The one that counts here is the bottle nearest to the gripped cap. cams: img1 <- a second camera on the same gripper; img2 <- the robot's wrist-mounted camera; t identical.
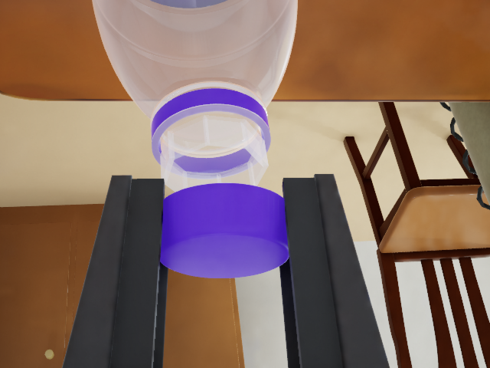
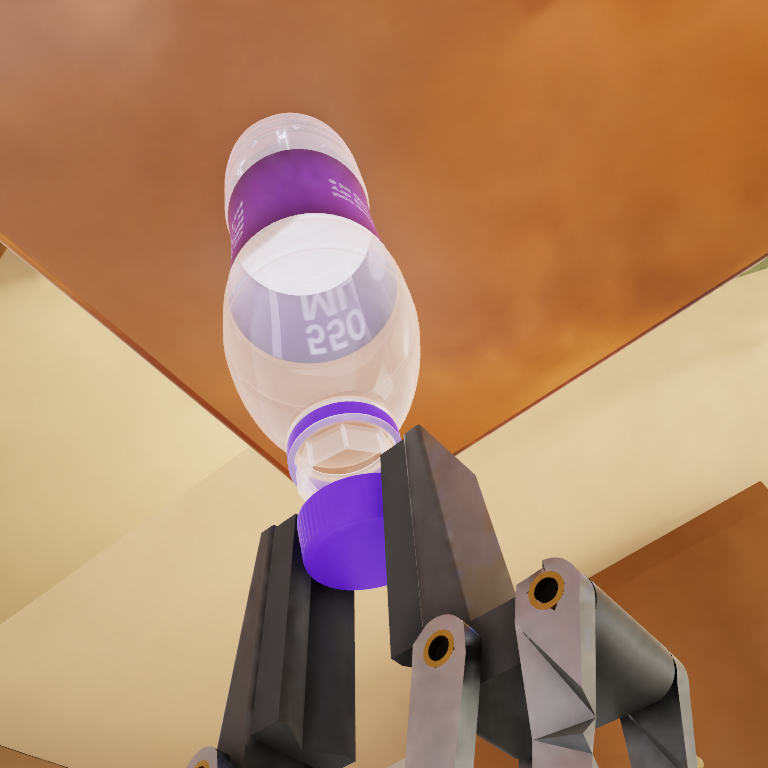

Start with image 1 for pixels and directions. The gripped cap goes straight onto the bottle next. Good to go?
No. Tilt the gripped cap's rear end 4.9 degrees to the right and 5.3 degrees nearer to the camera, pivoting on its leading end. Then push it straight on.
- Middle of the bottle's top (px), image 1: [214, 173]
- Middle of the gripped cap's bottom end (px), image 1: [223, 212]
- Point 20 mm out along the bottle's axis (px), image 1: [222, 244]
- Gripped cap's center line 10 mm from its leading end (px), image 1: [224, 251]
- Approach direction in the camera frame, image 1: [-0.11, -0.84, 0.54]
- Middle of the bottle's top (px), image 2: [351, 484]
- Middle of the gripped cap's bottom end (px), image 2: [363, 514]
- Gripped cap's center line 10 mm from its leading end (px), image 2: [370, 549]
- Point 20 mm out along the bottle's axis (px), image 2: [363, 544]
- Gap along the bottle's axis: 11.0 mm
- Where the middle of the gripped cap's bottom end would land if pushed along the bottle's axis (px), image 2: [357, 483]
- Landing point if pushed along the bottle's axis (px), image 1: [219, 175]
